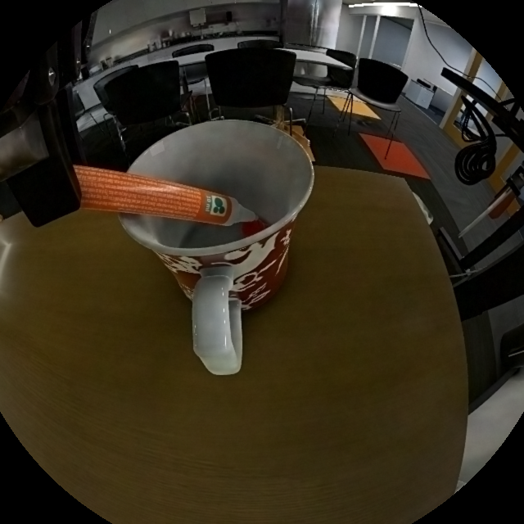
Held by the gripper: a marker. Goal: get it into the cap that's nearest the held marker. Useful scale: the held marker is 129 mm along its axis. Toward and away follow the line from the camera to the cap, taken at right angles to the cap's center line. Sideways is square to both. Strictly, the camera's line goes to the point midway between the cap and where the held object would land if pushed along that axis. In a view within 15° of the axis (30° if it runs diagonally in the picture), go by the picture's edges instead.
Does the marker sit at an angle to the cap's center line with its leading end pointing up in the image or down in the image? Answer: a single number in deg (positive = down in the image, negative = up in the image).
-5
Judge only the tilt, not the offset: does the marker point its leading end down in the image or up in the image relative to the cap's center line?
up
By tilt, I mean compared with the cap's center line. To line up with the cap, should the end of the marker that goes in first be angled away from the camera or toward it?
away
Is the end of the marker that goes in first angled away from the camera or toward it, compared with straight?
toward
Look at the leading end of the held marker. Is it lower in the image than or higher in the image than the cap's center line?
higher
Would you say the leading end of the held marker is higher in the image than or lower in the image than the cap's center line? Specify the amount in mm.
higher, 7 mm
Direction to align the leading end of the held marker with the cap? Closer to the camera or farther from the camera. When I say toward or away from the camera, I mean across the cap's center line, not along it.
farther
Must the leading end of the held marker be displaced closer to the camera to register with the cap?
no
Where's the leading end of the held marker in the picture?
(257, 218)
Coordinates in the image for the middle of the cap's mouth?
(250, 227)
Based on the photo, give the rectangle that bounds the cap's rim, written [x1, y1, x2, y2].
[243, 218, 258, 236]
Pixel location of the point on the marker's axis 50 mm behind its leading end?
(192, 204)
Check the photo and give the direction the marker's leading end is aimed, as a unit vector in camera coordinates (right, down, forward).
[0.62, -0.01, 0.78]
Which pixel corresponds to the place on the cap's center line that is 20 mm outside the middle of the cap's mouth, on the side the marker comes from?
(231, 221)
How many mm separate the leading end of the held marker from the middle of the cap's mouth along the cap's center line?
3 mm
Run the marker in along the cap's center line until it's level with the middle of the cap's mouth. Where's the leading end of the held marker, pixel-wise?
(259, 219)
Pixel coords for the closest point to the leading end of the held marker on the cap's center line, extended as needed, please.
(247, 226)
